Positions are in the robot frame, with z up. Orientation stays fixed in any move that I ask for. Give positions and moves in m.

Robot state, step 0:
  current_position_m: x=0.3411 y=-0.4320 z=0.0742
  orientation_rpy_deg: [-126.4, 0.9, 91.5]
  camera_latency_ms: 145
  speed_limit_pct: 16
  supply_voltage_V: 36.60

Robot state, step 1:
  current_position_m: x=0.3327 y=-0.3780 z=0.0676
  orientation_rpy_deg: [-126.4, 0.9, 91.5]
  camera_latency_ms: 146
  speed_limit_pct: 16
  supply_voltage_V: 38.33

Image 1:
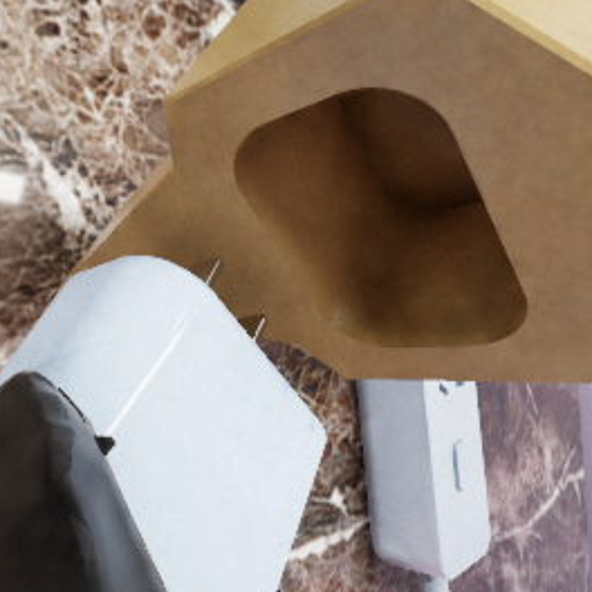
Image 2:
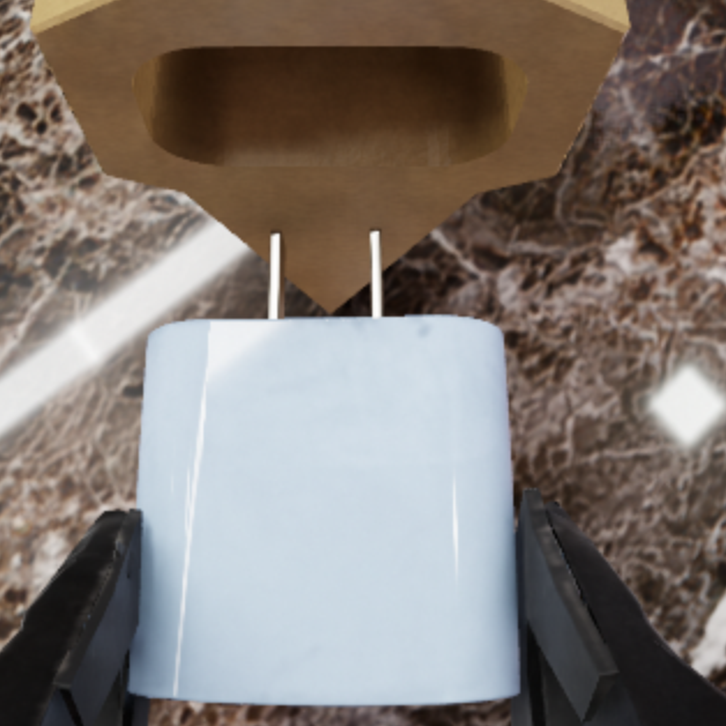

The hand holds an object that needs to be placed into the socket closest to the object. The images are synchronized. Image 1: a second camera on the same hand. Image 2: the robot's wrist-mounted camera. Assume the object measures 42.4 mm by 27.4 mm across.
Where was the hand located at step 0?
x=0.3411 y=-0.4320 z=0.0742
